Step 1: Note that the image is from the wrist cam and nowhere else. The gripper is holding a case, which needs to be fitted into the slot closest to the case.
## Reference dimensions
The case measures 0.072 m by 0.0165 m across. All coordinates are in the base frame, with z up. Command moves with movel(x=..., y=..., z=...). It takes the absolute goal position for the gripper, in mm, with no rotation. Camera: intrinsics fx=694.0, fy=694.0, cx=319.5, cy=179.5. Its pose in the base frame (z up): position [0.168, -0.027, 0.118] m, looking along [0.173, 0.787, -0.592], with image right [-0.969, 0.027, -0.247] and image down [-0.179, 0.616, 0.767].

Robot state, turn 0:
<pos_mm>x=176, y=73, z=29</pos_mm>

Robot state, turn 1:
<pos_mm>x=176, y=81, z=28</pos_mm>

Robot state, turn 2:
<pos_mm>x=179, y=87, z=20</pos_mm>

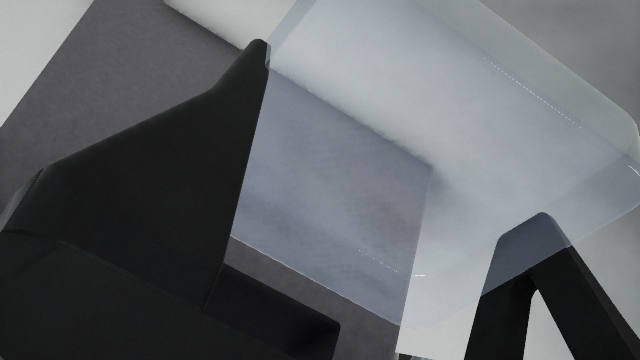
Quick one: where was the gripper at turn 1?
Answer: x=176, y=81, z=28
